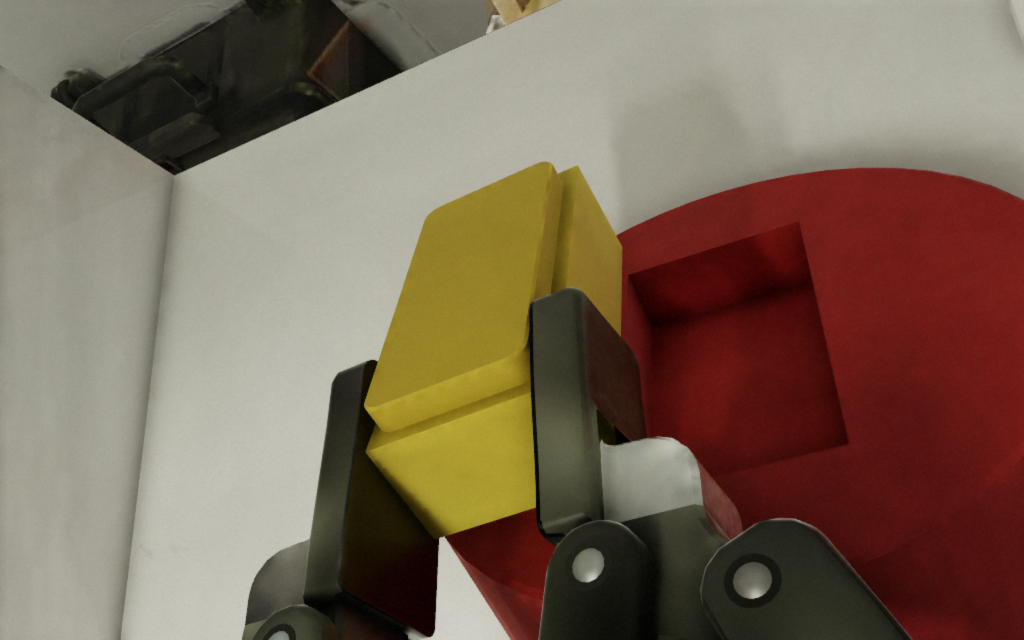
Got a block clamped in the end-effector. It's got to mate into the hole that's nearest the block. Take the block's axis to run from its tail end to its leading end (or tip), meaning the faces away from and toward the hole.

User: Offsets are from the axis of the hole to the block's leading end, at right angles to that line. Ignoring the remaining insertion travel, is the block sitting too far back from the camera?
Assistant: No.
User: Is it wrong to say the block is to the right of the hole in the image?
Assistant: Yes
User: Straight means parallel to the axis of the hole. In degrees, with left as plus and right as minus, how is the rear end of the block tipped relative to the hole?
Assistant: +4.2°
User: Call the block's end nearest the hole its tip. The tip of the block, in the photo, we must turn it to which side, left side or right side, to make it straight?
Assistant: left
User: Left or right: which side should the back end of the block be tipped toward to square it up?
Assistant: Right
